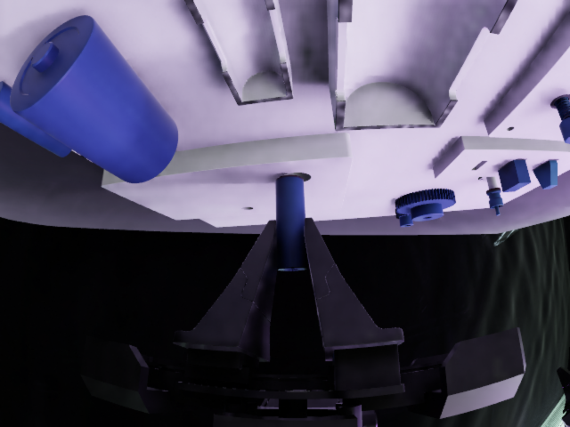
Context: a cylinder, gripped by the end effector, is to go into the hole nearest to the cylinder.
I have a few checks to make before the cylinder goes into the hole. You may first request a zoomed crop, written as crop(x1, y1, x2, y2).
crop(210, 130, 360, 280)
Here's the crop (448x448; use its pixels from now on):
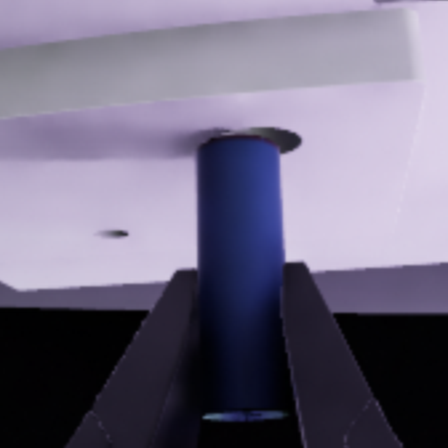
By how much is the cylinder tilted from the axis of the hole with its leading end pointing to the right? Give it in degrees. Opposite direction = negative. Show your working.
Leading end at [237, 150]
30 mm back along its center line: [242, 307]
If it were straight, that would be at [244, 309]
The difference has a component of 1.6 px to the left
At about 5.71 px/mm, that's 1.6 / 5.71 = 0.3 mm
Its rear end leans asin(0.3 / 30) = 1° that way, so its leading end points to the right
So: 1
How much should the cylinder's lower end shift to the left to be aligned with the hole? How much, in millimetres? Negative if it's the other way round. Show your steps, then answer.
Leading end at [237, 150], hole at [257, 144]
Gap along the axis ≈ 1.9 mm
Pushed straight in, it lands at [236, 140]
Its miss has a component of 19.9 px to the left
Scale that way ≈ 5.35 px/mm
Offset = 19.9 / 5.35 = 3.7 mm
So: -3.7
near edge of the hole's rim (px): [256, 127]
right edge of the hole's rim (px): [301, 141]
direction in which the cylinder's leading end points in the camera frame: [-0.03, -0.96, 0.29]
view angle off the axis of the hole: 70 degrees
